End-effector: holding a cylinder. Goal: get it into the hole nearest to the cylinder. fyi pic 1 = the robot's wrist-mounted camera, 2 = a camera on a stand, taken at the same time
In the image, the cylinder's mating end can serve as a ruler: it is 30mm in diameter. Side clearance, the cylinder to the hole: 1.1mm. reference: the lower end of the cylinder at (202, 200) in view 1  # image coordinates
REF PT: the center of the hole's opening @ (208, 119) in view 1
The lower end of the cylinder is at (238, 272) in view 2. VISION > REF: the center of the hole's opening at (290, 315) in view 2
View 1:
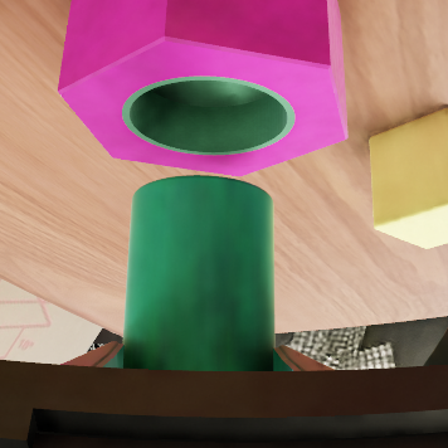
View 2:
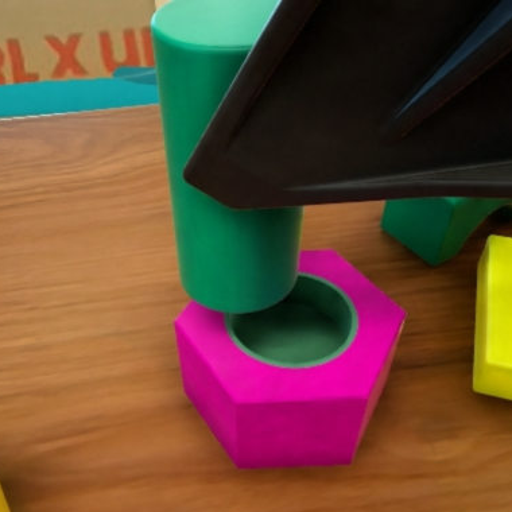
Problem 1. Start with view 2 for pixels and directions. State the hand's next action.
Shift the cylinder 13.8 mm right and 3.0 mm to the near side. Then guide it straight in.
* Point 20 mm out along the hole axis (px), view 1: (204, 211)
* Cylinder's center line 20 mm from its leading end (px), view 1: (199, 291)
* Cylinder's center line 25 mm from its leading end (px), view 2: (235, 188)
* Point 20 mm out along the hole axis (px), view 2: (295, 258)
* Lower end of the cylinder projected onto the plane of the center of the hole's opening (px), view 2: (239, 306)
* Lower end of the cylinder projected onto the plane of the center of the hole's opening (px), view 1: (204, 148)
